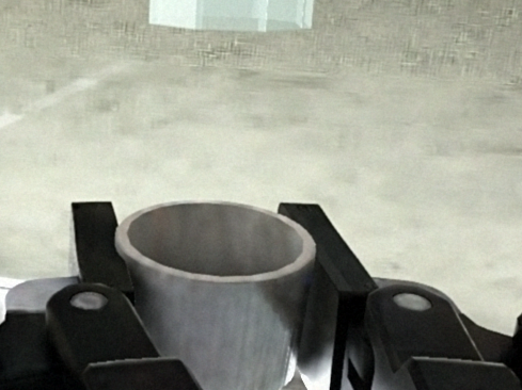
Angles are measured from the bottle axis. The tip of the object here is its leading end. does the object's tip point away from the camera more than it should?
no
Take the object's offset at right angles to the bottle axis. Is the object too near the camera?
Yes
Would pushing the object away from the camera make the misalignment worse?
No
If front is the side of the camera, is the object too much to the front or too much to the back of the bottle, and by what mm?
Too much to the front, 9.7 mm.
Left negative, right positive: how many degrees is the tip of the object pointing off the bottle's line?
2°
